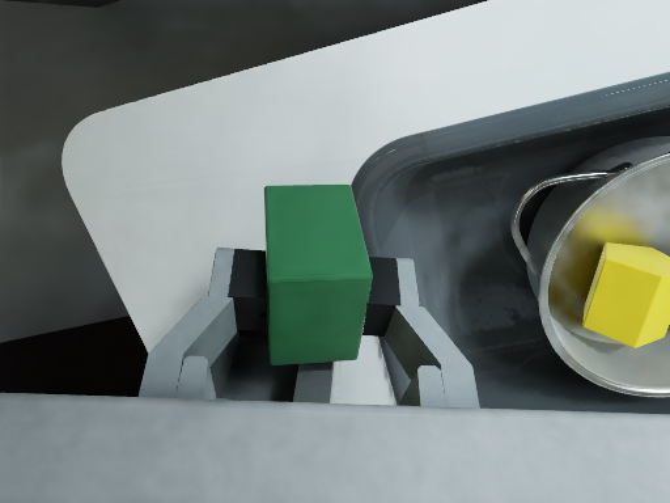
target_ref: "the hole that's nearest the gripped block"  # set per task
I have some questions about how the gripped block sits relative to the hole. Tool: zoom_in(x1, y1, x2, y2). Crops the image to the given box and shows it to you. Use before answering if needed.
zoom_in(110, 130, 480, 500)
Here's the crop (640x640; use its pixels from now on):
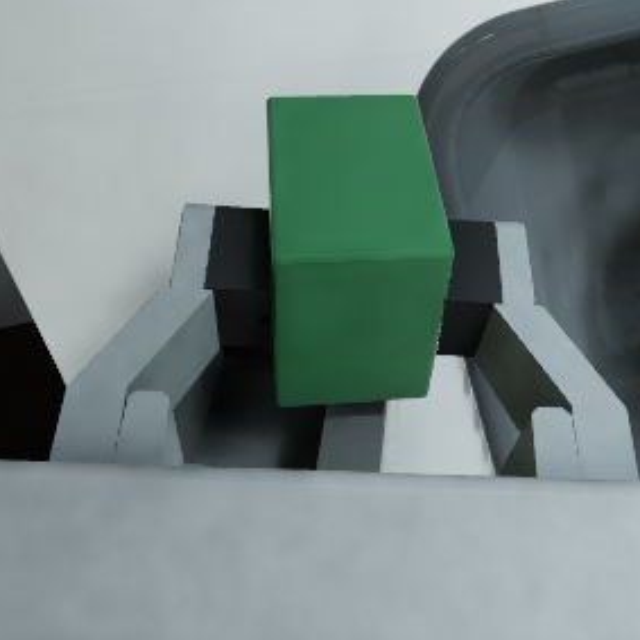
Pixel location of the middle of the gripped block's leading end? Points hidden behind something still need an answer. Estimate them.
x=343, y=317
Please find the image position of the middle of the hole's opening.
x=259, y=375
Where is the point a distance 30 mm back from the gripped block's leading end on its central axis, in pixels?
x=351, y=198
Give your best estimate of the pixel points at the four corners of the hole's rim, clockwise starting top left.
x=212, y=290, x=344, y=302, x=315, y=475, x=159, y=460
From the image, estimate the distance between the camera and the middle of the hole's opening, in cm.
17.5 cm
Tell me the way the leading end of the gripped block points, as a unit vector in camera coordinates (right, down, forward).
[-0.07, 0.72, 0.69]
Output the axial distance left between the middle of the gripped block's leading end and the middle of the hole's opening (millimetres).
13.7 mm
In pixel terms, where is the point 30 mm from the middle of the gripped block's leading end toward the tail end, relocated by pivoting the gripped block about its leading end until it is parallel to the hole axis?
x=341, y=198
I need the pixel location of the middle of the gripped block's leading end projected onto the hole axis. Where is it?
x=253, y=330
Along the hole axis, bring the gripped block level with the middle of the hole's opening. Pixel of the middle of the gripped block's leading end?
x=344, y=362
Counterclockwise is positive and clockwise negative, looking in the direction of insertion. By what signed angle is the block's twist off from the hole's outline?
+12°
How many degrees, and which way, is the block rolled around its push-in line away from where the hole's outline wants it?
12° counterclockwise.
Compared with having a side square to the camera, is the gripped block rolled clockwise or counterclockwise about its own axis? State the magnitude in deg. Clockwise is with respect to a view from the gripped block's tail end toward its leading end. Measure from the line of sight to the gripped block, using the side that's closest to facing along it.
Counterclockwise, 8°
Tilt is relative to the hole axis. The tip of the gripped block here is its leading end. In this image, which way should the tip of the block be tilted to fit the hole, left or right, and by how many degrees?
Right, 3 degrees
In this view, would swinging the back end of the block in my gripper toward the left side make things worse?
No
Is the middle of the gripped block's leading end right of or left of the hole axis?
Right
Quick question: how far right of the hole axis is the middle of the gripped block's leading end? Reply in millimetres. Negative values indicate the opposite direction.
+16.6
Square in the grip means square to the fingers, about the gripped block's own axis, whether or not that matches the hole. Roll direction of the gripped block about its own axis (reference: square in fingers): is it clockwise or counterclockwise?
Counterclockwise
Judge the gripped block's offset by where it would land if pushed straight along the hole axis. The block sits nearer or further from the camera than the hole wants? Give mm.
Further, 1.0 mm.
